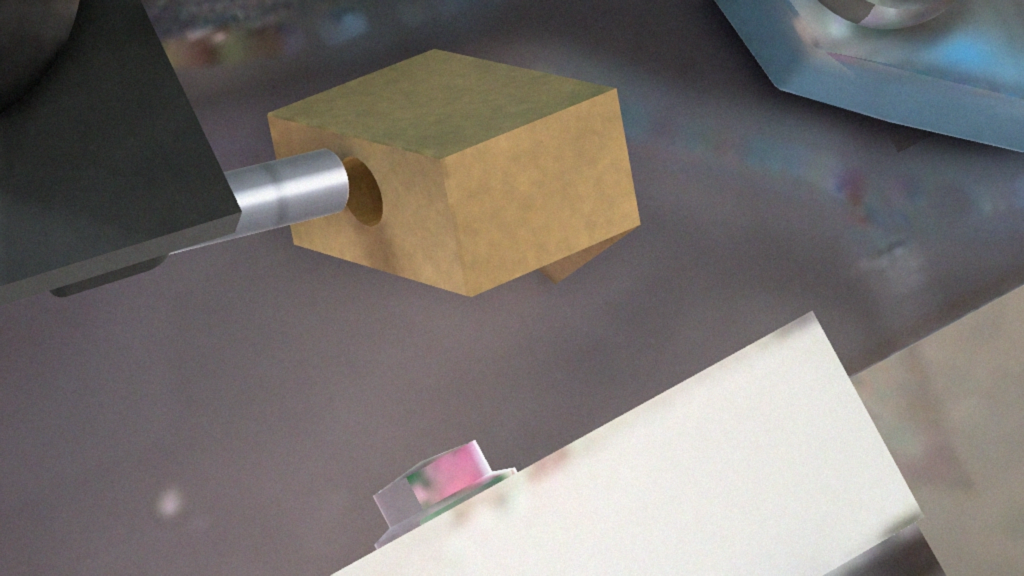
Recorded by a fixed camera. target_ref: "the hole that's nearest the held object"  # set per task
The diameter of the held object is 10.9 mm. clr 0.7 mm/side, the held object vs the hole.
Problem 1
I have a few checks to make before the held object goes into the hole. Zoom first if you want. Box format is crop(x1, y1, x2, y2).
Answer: crop(210, 70, 420, 280)
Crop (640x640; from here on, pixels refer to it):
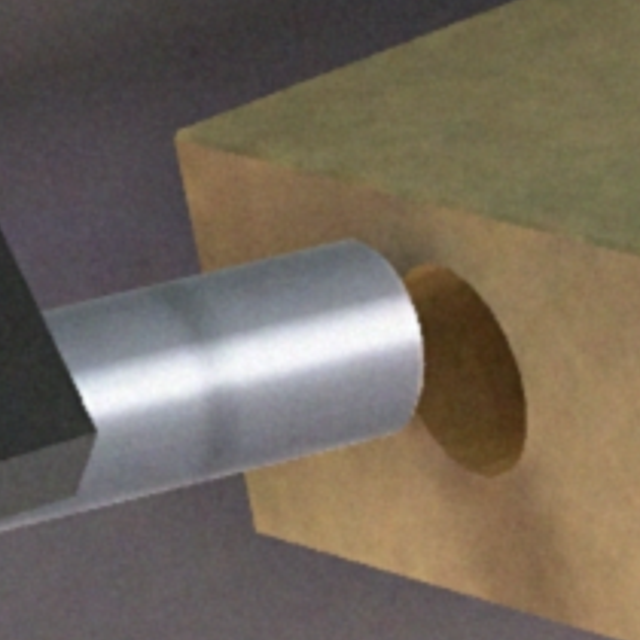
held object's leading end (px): (378, 334)
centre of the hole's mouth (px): (459, 371)
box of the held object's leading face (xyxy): [328, 236, 429, 432]
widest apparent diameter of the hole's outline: 225 px
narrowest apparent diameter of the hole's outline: 112 px
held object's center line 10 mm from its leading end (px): (219, 373)
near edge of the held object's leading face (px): (423, 316)
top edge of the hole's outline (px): (416, 265)
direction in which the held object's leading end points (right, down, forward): [0.84, -0.22, 0.50]
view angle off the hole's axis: 60°
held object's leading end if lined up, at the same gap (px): (418, 387)
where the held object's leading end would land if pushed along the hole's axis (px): (419, 318)
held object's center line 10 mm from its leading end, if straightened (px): (229, 394)
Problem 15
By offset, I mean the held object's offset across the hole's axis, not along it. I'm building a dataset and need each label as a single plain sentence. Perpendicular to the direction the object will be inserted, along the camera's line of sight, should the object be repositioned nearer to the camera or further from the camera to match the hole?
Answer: It should be repositioned nearer to the camera.
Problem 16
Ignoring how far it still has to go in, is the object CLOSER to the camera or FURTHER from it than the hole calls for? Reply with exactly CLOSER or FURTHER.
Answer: FURTHER
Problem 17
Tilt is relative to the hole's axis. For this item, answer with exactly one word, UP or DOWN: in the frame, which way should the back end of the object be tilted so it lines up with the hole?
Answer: DOWN
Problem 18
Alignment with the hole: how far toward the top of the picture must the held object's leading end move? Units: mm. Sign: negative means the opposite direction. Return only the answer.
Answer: -3.5
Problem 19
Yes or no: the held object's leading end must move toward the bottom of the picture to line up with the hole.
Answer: yes
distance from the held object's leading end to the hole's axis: 4.0 mm
